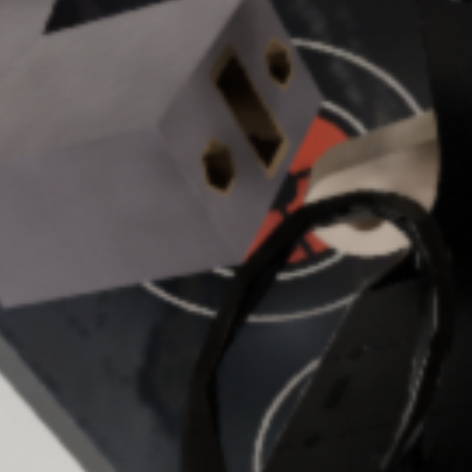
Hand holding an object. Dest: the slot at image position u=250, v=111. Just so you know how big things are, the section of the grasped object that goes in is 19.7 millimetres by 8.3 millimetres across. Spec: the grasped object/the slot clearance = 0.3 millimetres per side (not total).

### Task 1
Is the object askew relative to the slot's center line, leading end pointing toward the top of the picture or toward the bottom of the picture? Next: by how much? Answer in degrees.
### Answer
down, 9°
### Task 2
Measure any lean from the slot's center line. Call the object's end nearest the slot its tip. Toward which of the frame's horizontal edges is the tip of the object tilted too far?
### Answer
Toward the bottom edge
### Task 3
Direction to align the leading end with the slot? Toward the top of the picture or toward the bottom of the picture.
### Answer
up
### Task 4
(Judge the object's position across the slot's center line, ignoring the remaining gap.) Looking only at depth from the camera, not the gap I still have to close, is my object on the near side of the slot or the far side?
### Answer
It's on the near side.
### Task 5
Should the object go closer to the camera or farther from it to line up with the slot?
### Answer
Farther
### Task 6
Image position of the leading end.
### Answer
[316, 216]
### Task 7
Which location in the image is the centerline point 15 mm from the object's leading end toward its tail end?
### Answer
[391, 187]
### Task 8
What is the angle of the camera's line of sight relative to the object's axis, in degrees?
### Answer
61°
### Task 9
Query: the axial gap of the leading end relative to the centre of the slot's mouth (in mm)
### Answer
13.3 mm
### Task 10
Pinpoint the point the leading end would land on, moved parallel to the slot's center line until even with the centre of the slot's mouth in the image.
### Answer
[250, 229]
